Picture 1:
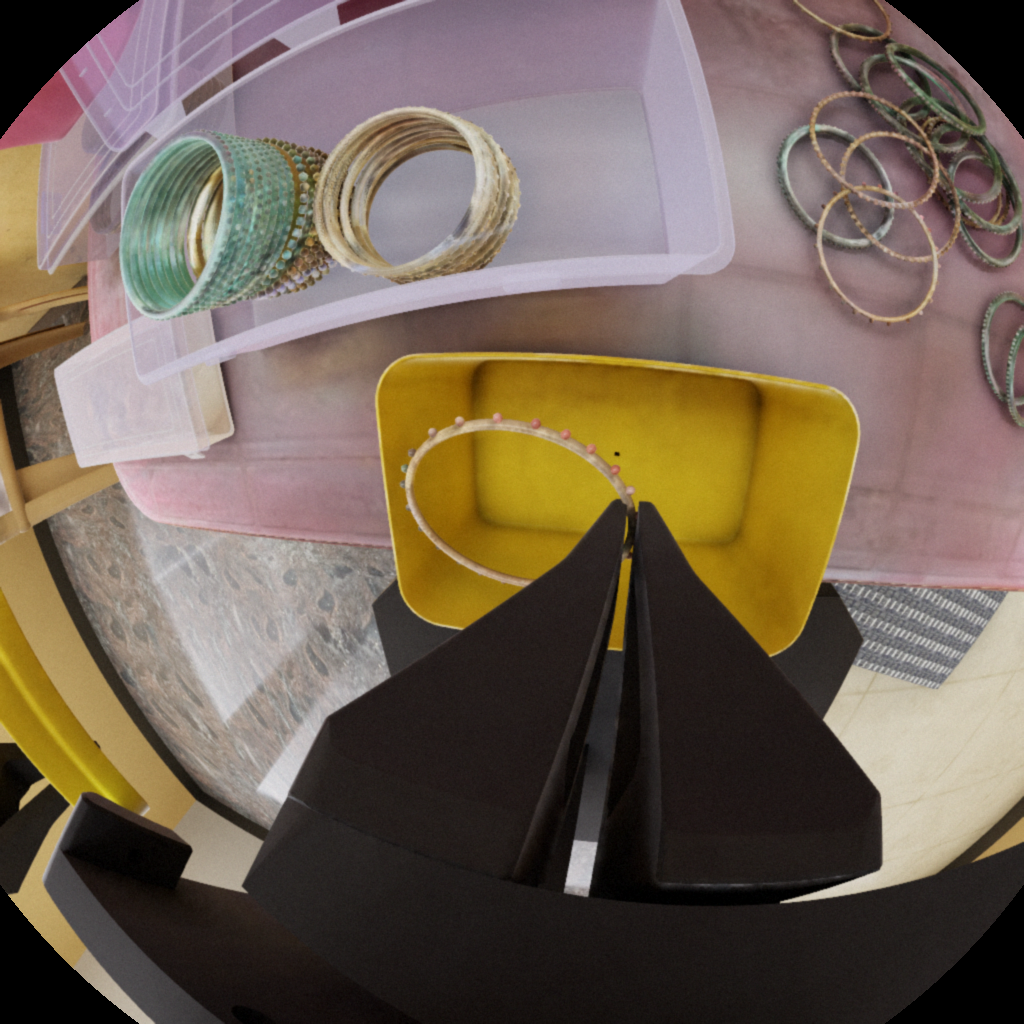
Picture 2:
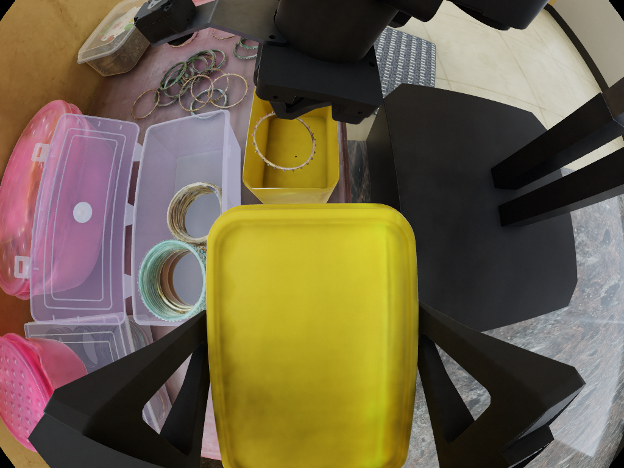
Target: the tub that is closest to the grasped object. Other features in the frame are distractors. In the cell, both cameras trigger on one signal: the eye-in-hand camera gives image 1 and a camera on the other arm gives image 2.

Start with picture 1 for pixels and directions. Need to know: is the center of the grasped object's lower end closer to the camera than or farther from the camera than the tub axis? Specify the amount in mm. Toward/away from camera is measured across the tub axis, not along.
closer, 1.1 mm
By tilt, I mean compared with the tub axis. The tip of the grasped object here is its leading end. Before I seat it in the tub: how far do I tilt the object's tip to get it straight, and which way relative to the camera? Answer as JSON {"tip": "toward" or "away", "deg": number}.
{"tip": "away", "deg": 24}
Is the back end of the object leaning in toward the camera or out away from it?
away
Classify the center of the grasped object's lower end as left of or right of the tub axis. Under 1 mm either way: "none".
left
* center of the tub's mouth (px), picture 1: [612, 523]
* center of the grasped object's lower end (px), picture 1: [517, 514]
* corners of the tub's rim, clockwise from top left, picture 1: [378, 360], [863, 397], [786, 657], [405, 615]
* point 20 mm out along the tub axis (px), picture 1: [610, 563]
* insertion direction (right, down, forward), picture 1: [0.23, -0.40, 0.89]
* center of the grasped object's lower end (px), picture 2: [284, 140]
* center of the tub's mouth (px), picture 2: [292, 126]
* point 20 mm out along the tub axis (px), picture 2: [291, 113]
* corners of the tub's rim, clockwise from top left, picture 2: [257, 79], [334, 79], [337, 189], [242, 188]
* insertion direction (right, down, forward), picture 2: [-0.02, 0.17, 0.99]
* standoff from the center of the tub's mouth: 11.3 mm
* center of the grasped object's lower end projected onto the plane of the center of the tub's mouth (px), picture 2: [285, 146]
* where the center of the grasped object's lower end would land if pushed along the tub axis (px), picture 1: [527, 496]
